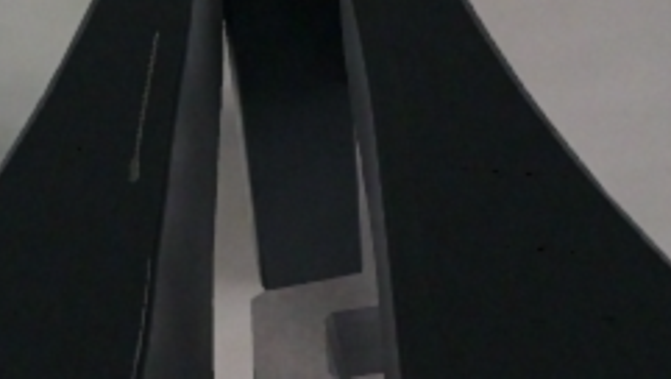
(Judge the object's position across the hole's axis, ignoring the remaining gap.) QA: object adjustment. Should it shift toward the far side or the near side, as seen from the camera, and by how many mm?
Near side, 4.6 mm

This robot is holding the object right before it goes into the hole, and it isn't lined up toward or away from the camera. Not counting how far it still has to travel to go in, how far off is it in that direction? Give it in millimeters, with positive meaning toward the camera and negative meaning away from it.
-4.6 mm

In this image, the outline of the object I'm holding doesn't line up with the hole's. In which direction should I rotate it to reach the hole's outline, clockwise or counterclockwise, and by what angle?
Clockwise, 8°.

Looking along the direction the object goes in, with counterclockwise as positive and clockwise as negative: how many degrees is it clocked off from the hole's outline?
8°

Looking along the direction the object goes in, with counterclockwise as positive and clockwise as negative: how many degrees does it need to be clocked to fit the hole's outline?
-8°

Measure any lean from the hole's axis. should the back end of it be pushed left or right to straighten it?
left

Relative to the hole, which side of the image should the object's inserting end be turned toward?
Right

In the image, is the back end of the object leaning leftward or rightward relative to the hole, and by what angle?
Rightward, 6°

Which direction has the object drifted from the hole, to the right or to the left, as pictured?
It has drifted to the left.
